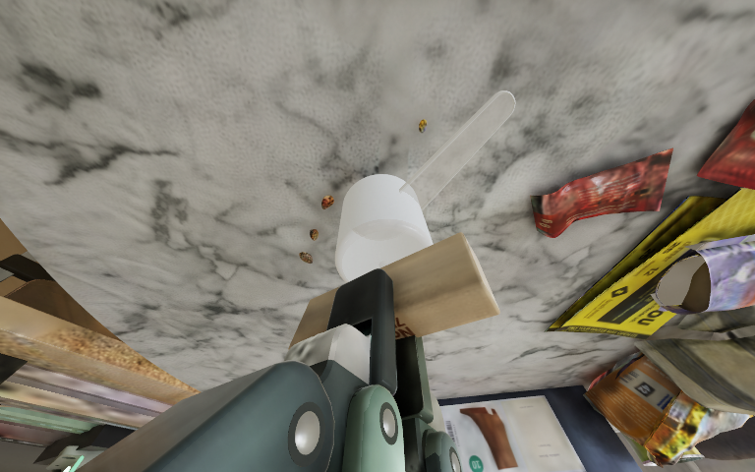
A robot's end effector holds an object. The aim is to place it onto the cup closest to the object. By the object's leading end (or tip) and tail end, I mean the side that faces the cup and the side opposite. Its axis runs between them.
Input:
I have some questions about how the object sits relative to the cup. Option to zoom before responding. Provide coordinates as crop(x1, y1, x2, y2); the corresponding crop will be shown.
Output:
crop(280, 160, 510, 390)
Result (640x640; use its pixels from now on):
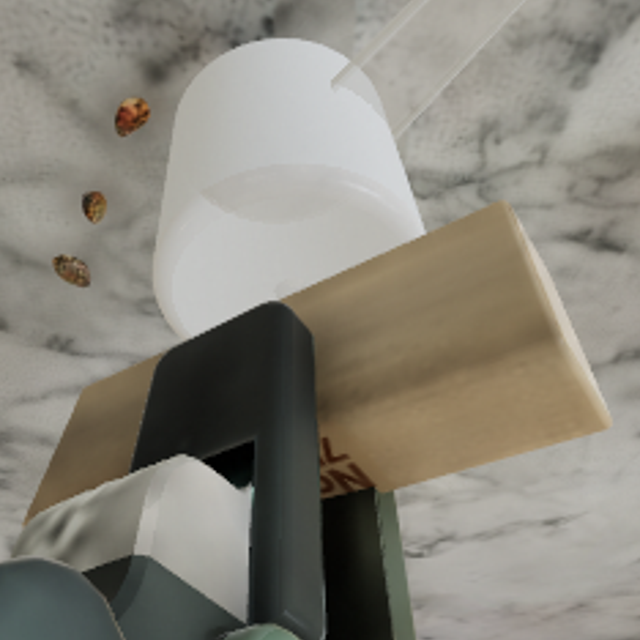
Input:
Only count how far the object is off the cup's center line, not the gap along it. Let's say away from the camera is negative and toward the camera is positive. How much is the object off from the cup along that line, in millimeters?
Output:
-2.9 mm
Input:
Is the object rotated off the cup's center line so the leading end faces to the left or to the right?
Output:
Right
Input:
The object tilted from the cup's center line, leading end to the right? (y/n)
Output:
Yes
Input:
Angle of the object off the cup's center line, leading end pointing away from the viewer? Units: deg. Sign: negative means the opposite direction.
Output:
4
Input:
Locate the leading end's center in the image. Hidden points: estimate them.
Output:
[287, 336]
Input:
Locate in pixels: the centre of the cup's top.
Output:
[292, 294]
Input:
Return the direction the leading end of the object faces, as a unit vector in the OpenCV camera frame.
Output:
[0.10, -0.55, 0.83]
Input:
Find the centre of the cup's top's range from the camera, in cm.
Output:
9.8 cm
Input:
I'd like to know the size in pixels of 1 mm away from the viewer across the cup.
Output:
4.5
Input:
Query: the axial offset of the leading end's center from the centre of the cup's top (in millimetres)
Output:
6.1
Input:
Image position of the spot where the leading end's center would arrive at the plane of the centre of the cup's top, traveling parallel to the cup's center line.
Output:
[285, 307]
